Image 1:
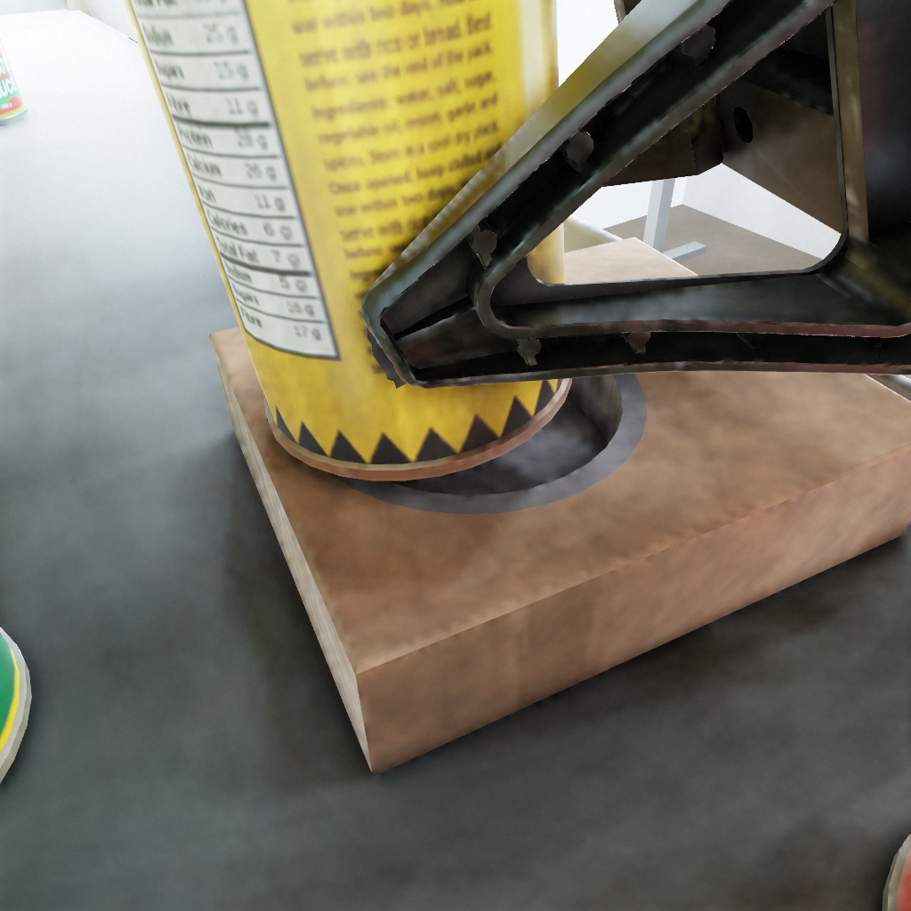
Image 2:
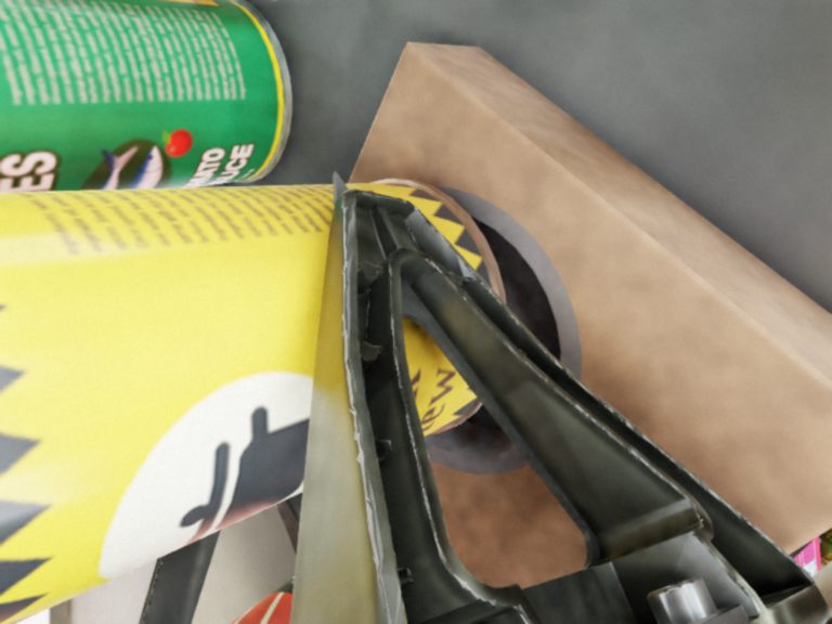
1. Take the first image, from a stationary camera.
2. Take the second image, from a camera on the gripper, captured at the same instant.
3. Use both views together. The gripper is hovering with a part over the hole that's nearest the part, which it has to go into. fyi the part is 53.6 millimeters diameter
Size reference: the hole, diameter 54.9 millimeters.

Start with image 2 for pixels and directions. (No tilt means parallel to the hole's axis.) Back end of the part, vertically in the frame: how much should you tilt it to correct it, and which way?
6°, down
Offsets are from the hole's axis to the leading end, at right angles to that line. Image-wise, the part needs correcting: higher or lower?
Lower
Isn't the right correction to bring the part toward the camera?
Yes
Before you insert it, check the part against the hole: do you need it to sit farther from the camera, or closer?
Closer
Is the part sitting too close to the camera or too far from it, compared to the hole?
Too far
